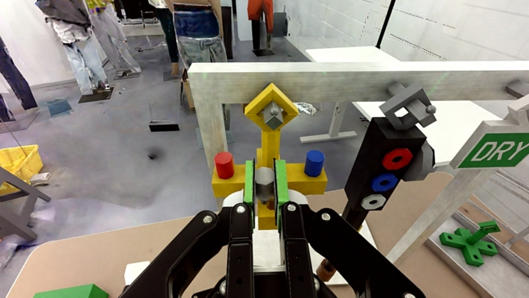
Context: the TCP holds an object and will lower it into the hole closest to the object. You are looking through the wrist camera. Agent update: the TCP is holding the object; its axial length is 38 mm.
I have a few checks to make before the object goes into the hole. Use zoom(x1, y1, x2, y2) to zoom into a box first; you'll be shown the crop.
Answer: zoom(230, 140, 330, 240)
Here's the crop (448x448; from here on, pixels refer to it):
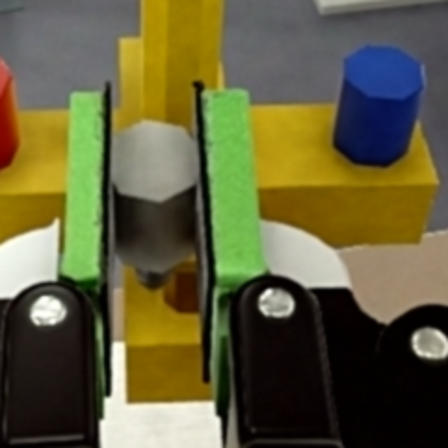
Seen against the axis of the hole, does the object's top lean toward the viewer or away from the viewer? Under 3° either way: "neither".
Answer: toward
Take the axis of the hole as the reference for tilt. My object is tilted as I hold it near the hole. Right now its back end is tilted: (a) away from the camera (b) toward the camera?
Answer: b
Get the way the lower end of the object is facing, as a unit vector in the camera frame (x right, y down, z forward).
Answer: [0.00, 0.70, 0.71]
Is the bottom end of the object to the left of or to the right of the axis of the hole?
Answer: left
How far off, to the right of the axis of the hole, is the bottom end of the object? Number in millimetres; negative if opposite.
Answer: -6.3
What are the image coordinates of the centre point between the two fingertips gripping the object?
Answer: [150, 145]
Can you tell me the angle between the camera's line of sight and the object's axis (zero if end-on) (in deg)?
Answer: 31°
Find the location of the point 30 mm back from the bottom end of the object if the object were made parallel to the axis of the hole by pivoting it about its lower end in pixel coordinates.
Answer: [154, 178]
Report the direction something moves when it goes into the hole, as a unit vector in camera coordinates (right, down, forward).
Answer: [-0.01, 0.75, 0.66]
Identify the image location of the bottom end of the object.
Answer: [153, 283]
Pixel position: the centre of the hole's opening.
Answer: [187, 287]
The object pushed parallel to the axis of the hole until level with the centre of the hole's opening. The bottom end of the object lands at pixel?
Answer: [153, 287]
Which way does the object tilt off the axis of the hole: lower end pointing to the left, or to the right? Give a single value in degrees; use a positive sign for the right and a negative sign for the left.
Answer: 1
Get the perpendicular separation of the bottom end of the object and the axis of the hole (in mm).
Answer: 6.3 mm
